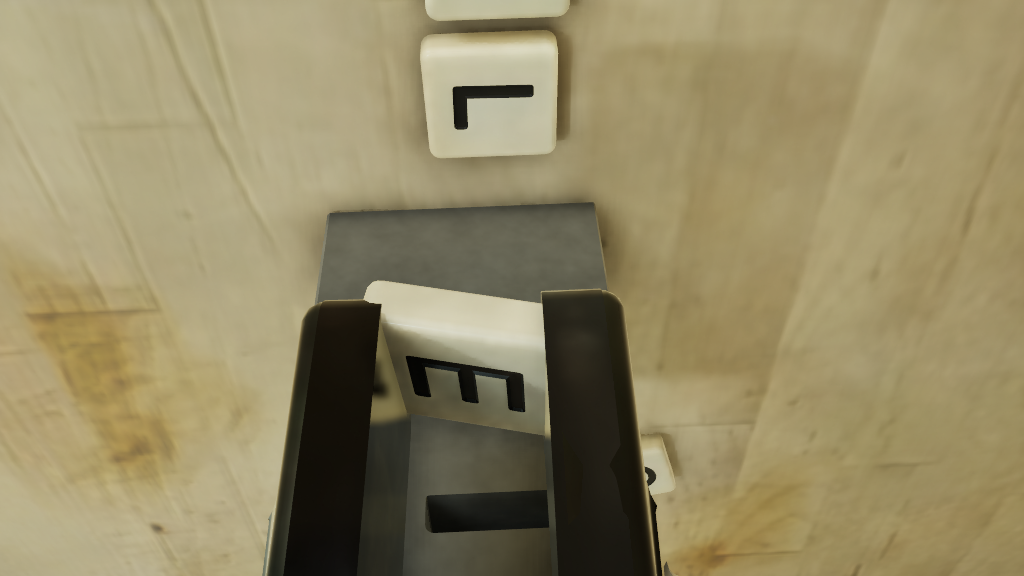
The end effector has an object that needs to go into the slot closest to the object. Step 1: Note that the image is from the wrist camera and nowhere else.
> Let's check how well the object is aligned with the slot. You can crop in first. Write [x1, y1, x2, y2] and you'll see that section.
[250, 116, 710, 576]
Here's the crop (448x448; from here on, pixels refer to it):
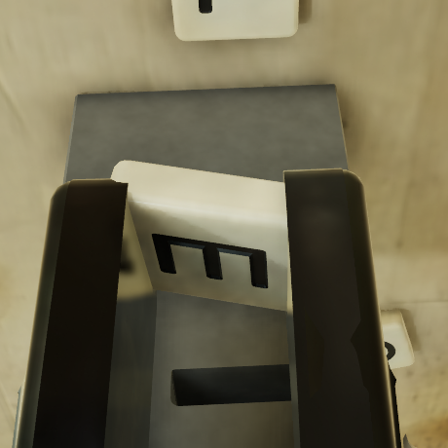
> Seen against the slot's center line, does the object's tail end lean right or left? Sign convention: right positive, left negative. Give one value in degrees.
-1
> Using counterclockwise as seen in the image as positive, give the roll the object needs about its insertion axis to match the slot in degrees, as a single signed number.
13
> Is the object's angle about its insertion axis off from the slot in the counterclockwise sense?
No.
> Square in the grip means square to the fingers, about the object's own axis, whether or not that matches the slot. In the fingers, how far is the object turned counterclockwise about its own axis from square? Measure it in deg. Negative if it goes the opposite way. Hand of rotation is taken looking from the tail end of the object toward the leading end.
-12
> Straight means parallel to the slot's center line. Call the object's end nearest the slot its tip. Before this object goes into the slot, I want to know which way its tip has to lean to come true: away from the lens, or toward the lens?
Toward the lens
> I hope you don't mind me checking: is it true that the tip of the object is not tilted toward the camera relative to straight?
Yes
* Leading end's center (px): (219, 284)
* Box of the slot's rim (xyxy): [170, 362, 329, 406]
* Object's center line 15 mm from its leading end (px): (209, 213)
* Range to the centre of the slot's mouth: 11.5 cm
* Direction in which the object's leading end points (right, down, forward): [0.03, 0.56, 0.83]
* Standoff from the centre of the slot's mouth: 21.4 mm
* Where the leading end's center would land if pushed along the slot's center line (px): (226, 384)
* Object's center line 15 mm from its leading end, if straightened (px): (212, 192)
